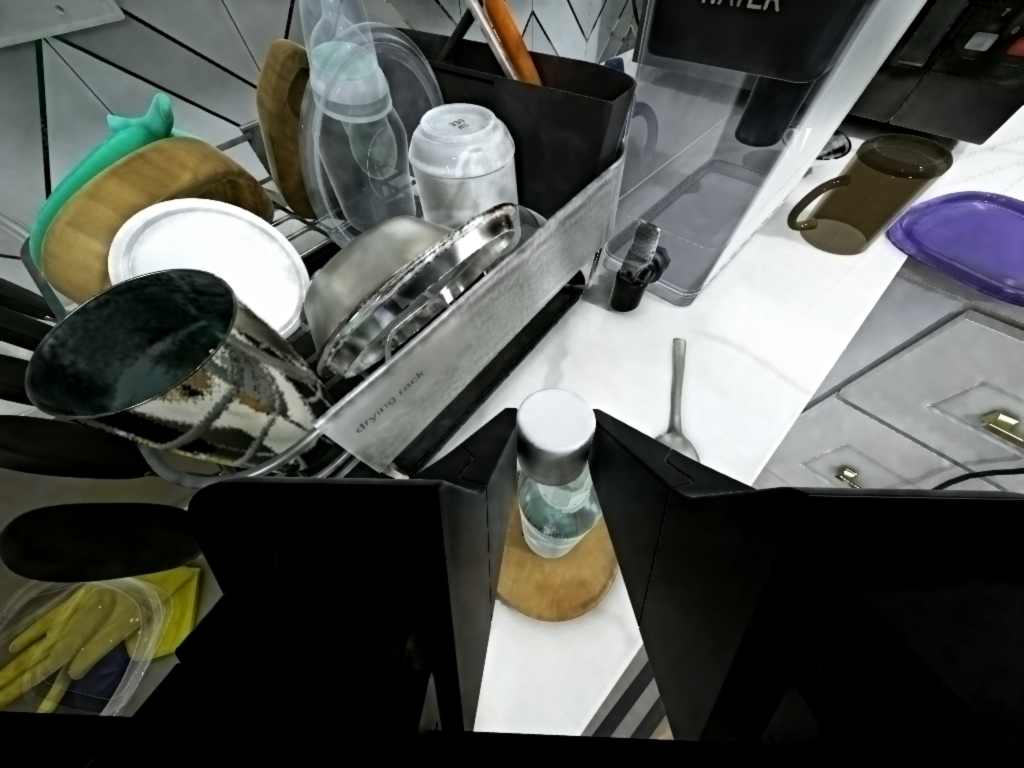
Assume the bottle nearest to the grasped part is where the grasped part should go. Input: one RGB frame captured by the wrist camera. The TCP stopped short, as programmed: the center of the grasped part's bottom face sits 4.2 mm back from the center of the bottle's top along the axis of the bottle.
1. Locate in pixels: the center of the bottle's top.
x=568, y=469
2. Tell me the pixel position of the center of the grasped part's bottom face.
x=551, y=453
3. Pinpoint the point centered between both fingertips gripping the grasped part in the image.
x=545, y=423
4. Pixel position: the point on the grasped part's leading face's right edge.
x=586, y=462
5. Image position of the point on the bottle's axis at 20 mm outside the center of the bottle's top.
x=575, y=449
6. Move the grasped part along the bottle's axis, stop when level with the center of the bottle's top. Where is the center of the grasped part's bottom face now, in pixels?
x=551, y=457
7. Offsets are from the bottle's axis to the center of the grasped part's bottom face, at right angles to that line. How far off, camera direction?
2.4 mm too far from the camera.
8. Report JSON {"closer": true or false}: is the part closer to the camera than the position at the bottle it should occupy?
{"closer": false}
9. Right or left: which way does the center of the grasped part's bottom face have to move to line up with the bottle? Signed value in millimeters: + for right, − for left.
6.6
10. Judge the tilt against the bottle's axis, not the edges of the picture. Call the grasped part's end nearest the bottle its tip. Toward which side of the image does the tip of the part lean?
Right
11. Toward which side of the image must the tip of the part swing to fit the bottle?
Left
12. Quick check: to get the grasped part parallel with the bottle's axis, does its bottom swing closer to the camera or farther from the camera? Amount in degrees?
farther, 10°
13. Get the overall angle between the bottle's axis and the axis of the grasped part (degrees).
10°
